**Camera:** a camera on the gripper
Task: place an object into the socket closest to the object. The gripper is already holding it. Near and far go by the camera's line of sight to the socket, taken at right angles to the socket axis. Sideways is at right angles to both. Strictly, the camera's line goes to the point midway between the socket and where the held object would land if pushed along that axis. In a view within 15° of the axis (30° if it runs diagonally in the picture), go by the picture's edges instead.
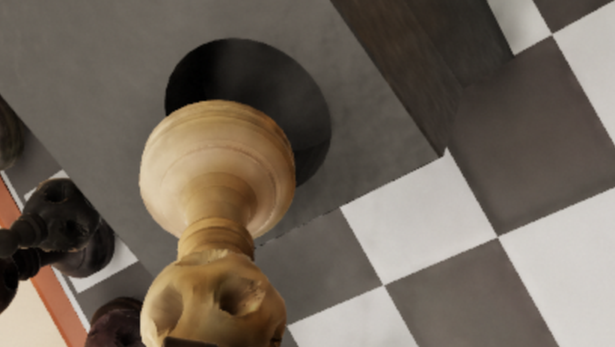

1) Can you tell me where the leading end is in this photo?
(218,164)

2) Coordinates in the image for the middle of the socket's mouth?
(246,120)

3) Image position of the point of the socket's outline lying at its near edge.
(291,57)

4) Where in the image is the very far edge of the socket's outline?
(205,176)

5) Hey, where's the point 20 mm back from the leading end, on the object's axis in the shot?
(216,226)

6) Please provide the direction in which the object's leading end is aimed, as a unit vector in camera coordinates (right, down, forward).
[-0.09, -0.50, 0.86]

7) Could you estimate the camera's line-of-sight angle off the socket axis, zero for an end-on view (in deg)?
34

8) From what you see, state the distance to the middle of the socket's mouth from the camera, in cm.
18.1 cm

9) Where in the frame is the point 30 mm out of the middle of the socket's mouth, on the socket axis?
(187,201)

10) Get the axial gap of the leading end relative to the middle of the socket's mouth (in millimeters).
9.1

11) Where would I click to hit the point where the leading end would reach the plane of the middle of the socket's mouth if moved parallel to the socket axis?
(235,141)

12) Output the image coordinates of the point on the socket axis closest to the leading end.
(230,142)

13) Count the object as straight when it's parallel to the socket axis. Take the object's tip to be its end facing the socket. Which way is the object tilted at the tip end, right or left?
Left

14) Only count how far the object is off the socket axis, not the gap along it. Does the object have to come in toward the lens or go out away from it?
in
